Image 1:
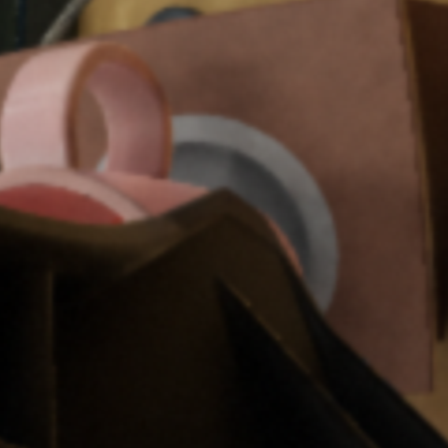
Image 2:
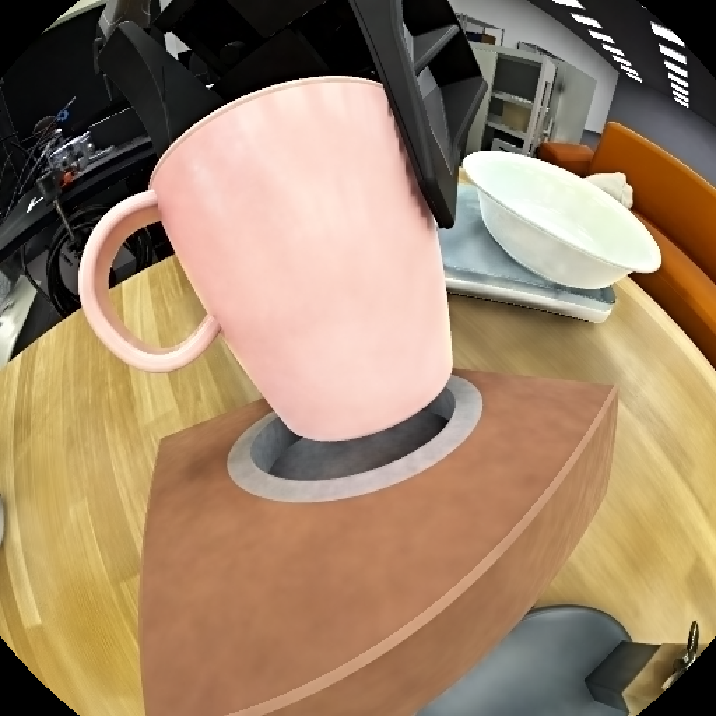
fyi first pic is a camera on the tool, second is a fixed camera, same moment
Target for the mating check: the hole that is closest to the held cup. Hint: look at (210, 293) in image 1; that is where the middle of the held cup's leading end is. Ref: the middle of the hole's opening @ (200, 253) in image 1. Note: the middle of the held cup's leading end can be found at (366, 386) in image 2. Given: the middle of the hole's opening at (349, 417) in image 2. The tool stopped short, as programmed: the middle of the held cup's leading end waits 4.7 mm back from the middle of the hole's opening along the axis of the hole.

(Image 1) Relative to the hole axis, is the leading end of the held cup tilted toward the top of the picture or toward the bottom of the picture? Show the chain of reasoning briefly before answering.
Leading end at (210, 293)
10 mm back along its center line: (192, 301)
If it were straight, that would be at (196, 308)
The difference has a component of 5.8 px toward the top of the picture
At about 4.16 px/mm, that's 5.8 / 4.16 = 1.4 mm
Its back end leans asin(1.4 / 10) = 8° that way, so its leading end points toward the bottom of the picture
=> Down

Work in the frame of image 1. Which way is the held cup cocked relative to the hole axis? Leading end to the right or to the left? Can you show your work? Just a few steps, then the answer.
Leading end at (210, 293)
10 mm back along its center line: (192, 301)
If it were straight, that would be at (196, 308)
The difference has a component of 4.2 px to the left
At about 4.27 px/mm, that's 4.2 / 4.27 = 1.0 mm
Its back end leans asin(1.0 / 10) = 6° that way, so its leading end points to the right
=> Right

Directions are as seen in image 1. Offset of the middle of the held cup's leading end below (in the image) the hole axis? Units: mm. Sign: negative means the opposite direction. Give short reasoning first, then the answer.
Leading end at (210, 293), hole at (200, 253)
Gap along the axis ≈ 4.7 mm
Pushed straight in, it lands at (216, 287)
Its miss has a component of 32.0 px toward the bottom of the picture
Scale that way ≈ 3.93 px/mm
Offset = 32.0 / 3.93 = 8.1 mm
=> 8.1

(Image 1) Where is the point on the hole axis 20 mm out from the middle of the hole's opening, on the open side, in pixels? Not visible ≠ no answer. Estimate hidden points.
(169, 278)

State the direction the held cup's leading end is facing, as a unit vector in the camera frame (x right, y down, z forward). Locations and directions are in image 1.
[0.45, -0.06, 0.89]

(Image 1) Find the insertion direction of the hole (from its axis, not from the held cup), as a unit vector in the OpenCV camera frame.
[0.36, -0.20, 0.91]

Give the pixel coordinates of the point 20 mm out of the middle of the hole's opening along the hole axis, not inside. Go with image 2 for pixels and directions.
(328, 342)

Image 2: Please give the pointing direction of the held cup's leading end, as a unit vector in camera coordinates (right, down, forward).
[0.34, 0.88, 0.35]

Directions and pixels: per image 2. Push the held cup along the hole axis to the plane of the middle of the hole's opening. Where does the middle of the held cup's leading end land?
(371, 402)
